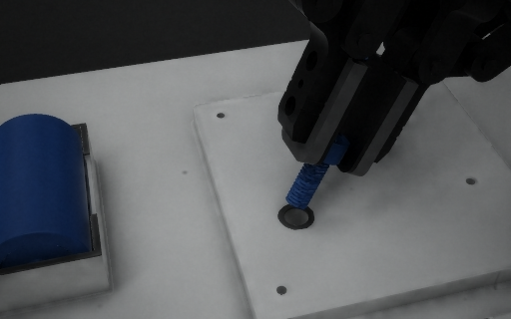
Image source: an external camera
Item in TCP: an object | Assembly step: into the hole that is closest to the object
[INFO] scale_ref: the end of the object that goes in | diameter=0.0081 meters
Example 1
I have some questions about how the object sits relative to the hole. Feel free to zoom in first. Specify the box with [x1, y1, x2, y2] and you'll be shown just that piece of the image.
[250, 140, 360, 250]
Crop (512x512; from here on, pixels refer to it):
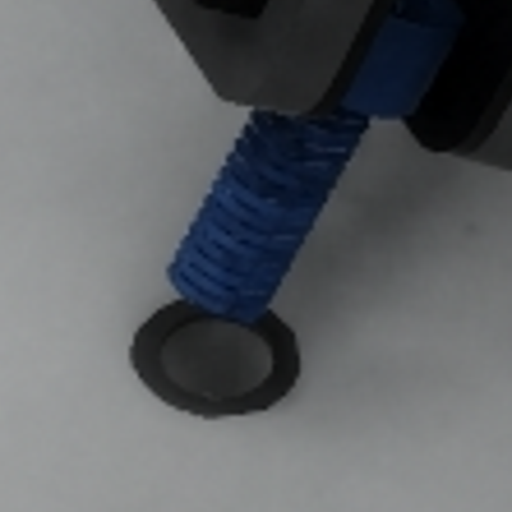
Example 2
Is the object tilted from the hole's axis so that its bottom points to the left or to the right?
Left
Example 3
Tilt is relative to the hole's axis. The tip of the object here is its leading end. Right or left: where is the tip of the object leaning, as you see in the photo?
left
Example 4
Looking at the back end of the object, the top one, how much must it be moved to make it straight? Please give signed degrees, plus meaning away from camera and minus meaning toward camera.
-20°
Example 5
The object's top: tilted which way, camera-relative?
Away from the camera.
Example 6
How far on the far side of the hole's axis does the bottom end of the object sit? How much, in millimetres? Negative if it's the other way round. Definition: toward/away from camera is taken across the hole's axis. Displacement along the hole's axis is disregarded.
0.3
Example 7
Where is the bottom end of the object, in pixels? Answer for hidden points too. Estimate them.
[213, 294]
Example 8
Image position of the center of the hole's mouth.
[216, 354]
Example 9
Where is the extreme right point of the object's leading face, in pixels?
[262, 316]
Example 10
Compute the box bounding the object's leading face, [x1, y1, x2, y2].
[164, 262, 262, 328]
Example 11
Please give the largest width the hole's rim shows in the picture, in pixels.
115 px
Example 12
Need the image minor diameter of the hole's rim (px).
85 px
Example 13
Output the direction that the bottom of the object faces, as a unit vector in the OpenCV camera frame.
[-0.40, 0.82, 0.40]
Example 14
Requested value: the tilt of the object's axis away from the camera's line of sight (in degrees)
65 deg
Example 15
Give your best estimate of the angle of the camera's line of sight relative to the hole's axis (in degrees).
41 deg
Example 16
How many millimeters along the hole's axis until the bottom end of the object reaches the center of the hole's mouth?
6.4 mm
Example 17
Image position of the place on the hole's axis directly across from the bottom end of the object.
[220, 298]
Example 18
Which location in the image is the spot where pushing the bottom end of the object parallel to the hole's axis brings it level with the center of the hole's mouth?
[209, 350]
